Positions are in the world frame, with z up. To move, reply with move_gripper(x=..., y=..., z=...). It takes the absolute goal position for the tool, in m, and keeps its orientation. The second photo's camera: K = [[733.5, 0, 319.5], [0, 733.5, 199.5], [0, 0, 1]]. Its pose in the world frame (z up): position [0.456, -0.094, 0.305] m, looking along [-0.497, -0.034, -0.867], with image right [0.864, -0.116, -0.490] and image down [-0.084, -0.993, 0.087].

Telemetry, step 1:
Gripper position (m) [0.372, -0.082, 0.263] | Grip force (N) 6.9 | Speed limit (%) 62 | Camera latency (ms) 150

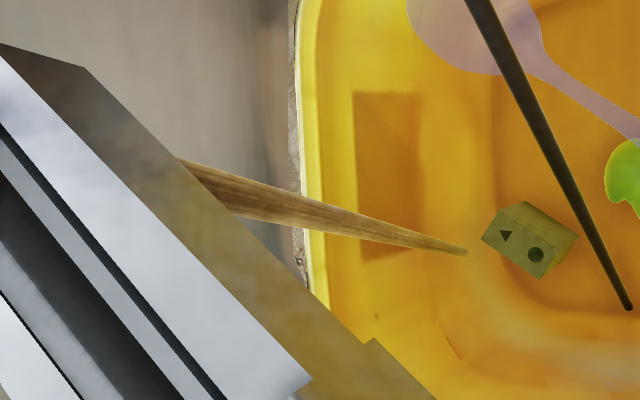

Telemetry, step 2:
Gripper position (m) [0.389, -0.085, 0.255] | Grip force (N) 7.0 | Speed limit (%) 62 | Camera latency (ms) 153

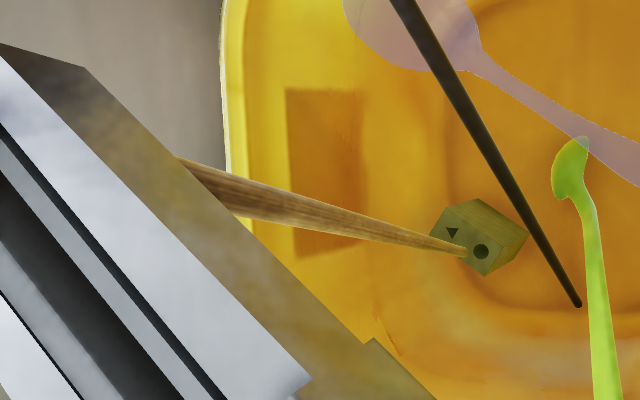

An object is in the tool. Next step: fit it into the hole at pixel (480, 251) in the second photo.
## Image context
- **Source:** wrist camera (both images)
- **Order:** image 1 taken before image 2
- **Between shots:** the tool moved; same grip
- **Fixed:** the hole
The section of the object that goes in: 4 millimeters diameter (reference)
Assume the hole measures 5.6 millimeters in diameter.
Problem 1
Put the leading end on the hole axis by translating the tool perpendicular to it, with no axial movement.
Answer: move_gripper(x=0.392, y=-0.086, z=0.255)
